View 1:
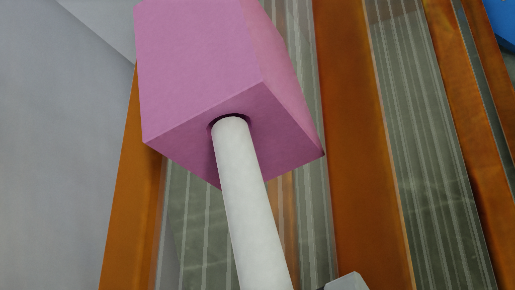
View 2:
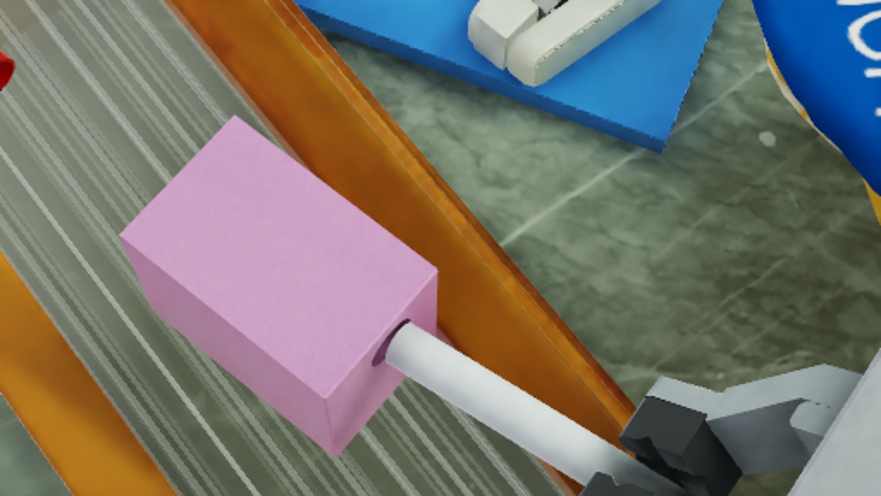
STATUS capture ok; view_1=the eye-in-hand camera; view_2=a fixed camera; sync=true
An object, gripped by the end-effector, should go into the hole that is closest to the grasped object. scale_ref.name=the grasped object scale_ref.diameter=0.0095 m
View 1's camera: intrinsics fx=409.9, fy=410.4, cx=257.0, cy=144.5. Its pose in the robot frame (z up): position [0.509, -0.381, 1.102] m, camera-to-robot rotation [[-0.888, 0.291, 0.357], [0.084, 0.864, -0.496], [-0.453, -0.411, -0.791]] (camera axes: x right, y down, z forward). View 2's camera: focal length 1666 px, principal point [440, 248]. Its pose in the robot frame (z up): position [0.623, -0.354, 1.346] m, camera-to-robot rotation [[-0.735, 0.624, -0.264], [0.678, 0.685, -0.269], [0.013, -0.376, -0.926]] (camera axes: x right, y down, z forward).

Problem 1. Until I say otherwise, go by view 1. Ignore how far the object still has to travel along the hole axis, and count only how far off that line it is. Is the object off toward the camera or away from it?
toward
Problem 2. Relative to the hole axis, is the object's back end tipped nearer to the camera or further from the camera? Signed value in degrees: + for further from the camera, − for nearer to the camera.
-9
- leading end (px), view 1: [229, 130]
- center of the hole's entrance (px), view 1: [229, 128]
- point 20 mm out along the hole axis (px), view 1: [244, 196]
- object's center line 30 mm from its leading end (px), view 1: [253, 231]
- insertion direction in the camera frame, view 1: [-0.21, -0.81, 0.54]
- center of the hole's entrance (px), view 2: [391, 342]
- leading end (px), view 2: [399, 343]
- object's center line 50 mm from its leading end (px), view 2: [607, 470]
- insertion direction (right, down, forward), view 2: [-0.78, -0.59, 0.23]
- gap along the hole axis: 1.7 mm
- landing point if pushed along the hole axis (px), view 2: [392, 338]
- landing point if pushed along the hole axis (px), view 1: [228, 125]
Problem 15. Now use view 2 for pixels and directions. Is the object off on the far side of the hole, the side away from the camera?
No
